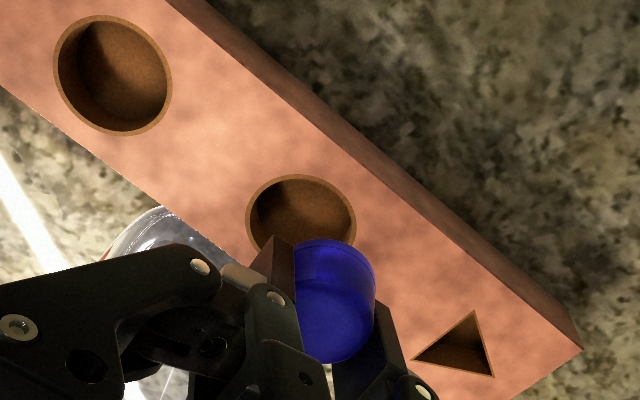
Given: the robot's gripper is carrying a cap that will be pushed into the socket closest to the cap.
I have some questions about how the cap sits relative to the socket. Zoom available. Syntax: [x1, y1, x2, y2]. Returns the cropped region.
[190, 100, 490, 400]
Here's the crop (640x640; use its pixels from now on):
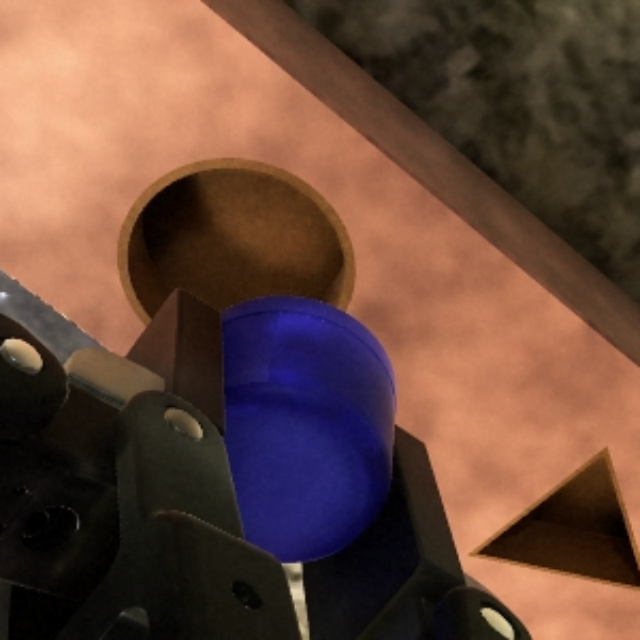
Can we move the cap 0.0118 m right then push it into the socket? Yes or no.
No. That move goes the wrong way. Shift the cap 0.0118 m left. Then slide it straight in.
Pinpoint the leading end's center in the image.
(288, 387)
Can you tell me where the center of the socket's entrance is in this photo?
(235, 267)
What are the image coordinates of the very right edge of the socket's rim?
(342, 290)
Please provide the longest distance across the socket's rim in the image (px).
219 px
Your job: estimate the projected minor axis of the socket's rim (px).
189 px
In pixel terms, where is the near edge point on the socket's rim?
(254, 170)
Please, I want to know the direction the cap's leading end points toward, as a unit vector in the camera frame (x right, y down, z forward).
[0.10, -0.45, 0.89]
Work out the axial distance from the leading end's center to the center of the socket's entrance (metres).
0.0308 m
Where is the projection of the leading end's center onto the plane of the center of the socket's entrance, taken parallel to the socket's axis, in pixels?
(305, 281)
